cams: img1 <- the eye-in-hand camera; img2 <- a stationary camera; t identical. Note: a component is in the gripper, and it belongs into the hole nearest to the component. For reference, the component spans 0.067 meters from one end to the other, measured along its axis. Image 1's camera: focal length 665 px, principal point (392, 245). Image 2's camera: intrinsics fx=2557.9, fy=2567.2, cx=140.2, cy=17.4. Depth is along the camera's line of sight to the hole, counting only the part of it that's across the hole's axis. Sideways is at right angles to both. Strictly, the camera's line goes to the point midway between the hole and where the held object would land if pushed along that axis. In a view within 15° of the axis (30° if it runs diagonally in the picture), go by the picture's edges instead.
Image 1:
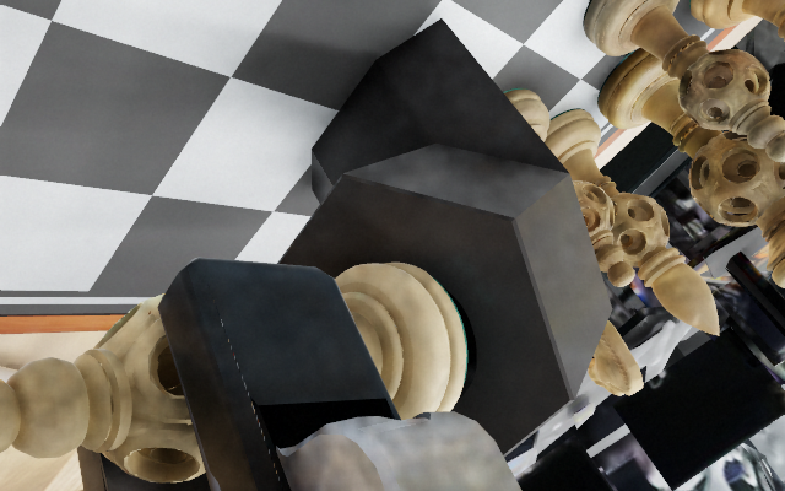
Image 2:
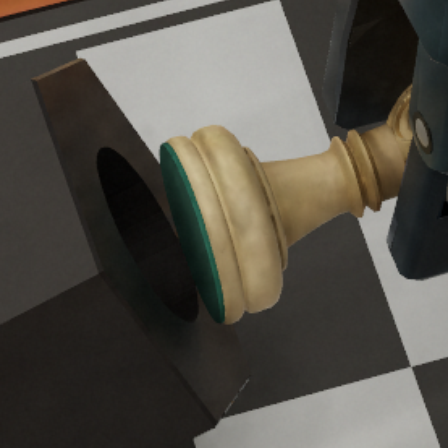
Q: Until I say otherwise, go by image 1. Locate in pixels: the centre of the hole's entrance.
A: (399, 340)
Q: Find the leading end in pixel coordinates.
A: (404, 344)
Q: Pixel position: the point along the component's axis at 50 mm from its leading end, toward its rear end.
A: (114, 392)
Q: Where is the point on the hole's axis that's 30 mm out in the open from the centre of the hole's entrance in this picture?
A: (310, 421)
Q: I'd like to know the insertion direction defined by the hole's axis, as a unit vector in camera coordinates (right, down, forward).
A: [0.43, -0.25, 0.87]
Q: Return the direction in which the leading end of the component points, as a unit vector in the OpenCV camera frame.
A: [0.67, 0.00, 0.74]
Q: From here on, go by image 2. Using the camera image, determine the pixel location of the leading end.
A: (187, 236)
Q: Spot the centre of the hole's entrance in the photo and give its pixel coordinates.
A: (148, 232)
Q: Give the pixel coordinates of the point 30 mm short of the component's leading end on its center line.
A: (382, 168)
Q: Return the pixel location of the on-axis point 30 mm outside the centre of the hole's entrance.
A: (329, 138)
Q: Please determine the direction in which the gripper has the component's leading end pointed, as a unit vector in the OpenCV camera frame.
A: [-0.94, 0.31, -0.12]
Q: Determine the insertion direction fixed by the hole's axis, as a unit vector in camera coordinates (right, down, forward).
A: [-0.86, 0.46, 0.21]
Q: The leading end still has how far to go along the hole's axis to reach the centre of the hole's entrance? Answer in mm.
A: 5.7 mm
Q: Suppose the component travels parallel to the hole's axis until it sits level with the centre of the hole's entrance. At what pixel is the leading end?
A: (153, 253)
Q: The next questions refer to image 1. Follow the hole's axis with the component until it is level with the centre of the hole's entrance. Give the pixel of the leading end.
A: (417, 331)
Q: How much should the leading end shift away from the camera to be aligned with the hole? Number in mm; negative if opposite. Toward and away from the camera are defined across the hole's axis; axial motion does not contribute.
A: 4.0
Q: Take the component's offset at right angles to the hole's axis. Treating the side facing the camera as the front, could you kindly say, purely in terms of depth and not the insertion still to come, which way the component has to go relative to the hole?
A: Toward the back
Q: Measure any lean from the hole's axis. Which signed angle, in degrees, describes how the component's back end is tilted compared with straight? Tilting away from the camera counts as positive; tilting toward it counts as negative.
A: +2.7°
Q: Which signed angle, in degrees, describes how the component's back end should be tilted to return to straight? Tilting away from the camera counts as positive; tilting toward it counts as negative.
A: -2.7°
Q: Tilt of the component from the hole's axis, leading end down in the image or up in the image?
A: Down
